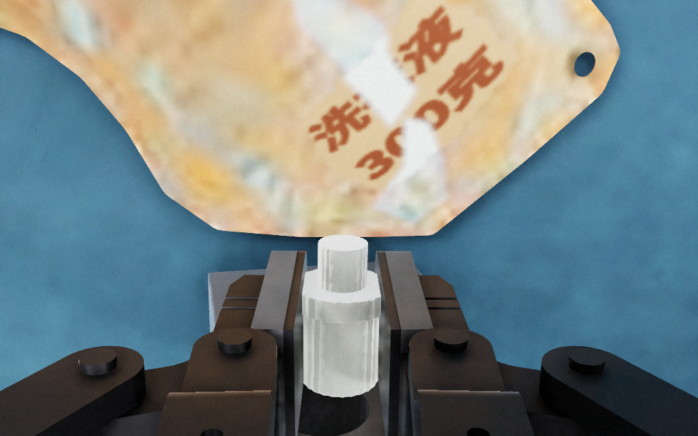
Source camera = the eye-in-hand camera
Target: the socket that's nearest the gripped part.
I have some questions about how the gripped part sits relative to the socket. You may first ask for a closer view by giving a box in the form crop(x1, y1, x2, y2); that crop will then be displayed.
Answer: crop(240, 176, 500, 436)
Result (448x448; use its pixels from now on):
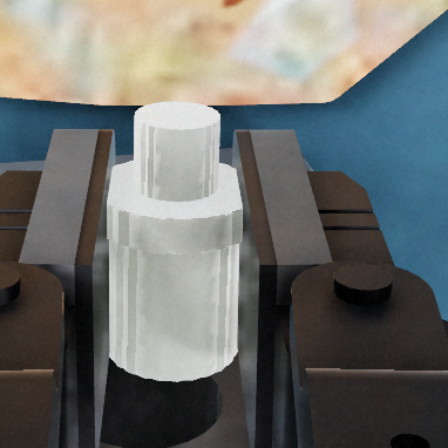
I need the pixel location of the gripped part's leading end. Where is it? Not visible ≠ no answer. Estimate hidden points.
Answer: [171, 351]
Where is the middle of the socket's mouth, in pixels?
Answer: [143, 399]
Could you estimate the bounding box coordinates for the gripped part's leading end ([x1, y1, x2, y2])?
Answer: [104, 320, 237, 385]
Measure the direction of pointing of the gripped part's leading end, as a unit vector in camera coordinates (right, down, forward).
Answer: [-0.03, 0.95, 0.30]
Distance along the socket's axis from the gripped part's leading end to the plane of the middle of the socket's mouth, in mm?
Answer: 10.1 mm
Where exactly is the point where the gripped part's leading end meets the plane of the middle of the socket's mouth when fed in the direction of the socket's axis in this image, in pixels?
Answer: [168, 426]
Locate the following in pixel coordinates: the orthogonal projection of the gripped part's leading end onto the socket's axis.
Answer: [145, 325]
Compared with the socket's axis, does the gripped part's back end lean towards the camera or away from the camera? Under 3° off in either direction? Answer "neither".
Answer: away
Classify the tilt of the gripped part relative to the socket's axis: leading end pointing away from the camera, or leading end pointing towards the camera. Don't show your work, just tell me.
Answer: towards
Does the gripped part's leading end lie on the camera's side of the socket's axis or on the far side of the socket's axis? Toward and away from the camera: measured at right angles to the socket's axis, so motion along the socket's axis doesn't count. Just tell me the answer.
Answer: camera's side
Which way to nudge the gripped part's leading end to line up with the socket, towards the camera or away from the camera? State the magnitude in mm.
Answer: away, 5.1 mm
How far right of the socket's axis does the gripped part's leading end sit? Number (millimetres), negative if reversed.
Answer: 3.1
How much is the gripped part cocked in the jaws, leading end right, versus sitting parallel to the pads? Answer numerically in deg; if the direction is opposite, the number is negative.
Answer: -1.1
